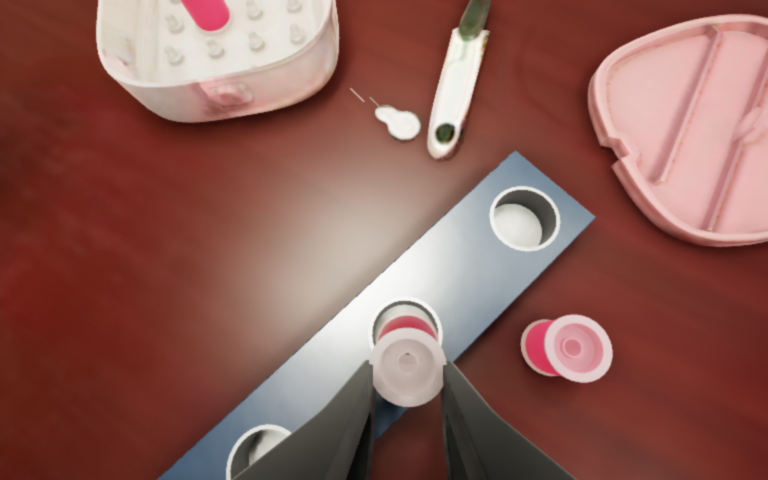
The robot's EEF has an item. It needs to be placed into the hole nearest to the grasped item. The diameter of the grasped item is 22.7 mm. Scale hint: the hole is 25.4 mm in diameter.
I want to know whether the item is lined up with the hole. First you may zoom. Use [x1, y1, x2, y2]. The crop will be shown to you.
[320, 280, 460, 420]
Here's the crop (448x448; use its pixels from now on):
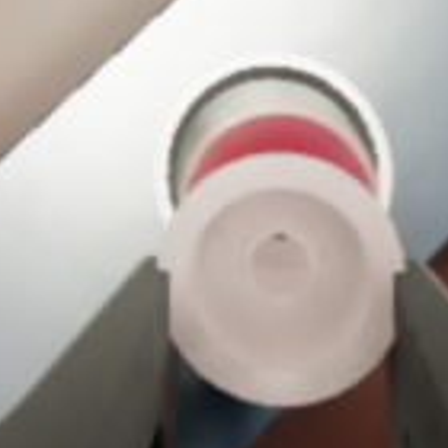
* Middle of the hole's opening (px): (272, 172)
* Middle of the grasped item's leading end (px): (279, 197)
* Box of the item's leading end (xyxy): [180, 98, 379, 297]
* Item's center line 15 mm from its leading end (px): (280, 238)
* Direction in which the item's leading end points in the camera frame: [0.06, 0.01, 1.00]
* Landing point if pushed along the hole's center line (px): (279, 198)
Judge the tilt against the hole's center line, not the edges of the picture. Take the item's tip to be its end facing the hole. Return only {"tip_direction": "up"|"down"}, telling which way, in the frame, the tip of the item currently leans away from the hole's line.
{"tip_direction": "up"}
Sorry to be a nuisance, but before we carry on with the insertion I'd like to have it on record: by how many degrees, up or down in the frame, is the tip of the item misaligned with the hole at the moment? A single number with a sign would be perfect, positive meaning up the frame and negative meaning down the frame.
+16°
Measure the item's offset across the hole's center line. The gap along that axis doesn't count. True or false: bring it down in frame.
False
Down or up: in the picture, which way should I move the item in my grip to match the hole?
up
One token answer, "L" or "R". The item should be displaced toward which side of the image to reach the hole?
L
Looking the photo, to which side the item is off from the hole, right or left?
Right
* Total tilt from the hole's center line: 16 deg
